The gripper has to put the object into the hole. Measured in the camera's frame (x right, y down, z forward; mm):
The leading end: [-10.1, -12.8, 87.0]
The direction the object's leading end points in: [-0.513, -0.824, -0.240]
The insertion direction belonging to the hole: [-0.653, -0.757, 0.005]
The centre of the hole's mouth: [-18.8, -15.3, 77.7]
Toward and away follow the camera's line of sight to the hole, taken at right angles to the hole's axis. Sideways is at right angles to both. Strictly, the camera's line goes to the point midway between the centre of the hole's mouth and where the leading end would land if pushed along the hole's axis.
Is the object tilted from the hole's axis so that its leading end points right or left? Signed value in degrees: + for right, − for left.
+8

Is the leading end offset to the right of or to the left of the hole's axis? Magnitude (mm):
right, 5.2 mm

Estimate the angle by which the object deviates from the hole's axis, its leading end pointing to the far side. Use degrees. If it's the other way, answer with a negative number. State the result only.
-14

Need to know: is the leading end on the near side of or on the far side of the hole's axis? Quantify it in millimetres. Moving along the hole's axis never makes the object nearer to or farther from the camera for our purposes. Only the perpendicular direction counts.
far side, 9.3 mm
